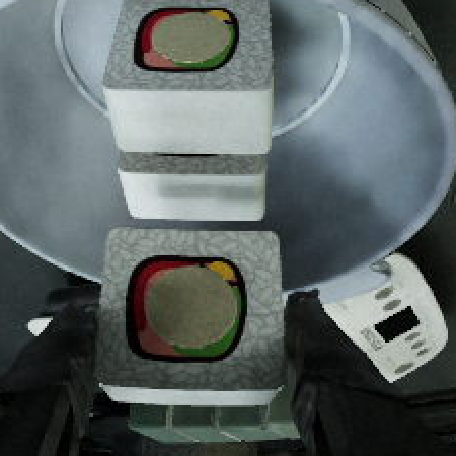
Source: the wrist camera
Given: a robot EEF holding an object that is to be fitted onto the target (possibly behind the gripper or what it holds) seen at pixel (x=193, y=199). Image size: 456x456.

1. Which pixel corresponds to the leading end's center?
(193, 169)
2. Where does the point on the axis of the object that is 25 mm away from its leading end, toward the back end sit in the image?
(190, 265)
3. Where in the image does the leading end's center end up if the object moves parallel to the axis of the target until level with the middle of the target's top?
(194, 162)
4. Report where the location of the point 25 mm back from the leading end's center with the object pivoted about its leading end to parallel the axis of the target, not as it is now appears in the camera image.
(184, 260)
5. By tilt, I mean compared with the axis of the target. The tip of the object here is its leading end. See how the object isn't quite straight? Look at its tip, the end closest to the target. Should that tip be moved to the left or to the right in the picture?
Right
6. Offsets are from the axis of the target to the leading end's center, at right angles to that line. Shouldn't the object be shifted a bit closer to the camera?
No
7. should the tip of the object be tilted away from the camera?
yes
